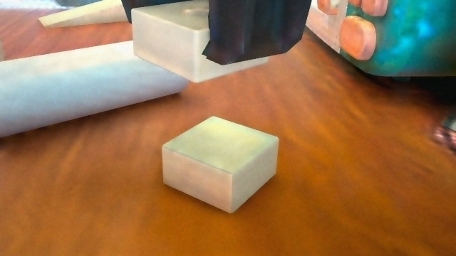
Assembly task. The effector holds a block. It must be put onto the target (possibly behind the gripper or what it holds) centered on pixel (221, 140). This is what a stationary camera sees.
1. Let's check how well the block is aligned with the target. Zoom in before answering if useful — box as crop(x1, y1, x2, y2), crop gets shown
crop(60, 0, 310, 250)
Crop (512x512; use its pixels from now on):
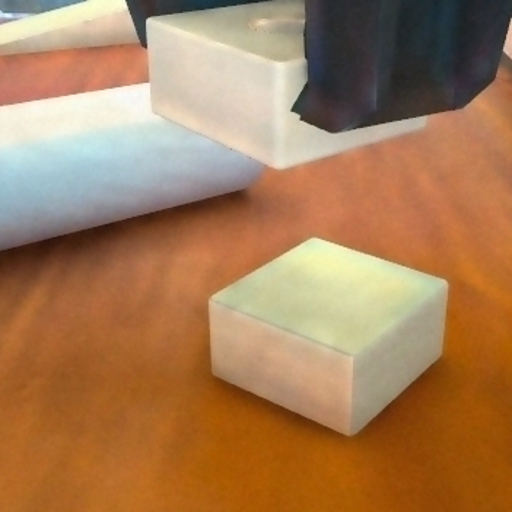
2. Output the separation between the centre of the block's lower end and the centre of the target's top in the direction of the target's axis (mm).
28.7
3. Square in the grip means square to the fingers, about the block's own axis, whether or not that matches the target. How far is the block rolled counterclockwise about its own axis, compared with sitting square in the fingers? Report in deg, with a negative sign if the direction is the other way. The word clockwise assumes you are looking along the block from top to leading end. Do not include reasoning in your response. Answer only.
3
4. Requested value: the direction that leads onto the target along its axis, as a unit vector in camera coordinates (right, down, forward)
[-0.03, 0.89, 0.46]
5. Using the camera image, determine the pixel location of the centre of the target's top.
(331, 288)
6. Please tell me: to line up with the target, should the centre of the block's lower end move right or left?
right
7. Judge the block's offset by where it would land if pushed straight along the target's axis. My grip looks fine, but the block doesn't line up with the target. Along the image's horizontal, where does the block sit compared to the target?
To the left of it.
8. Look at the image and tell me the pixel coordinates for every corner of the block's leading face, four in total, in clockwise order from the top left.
(148, 113), (295, 81), (429, 129), (278, 173)
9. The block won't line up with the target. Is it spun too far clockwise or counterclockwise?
It's spun 12° too far clockwise.
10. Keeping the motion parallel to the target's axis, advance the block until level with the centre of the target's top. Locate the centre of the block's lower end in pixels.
(287, 285)
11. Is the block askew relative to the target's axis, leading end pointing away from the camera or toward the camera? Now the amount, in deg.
0°
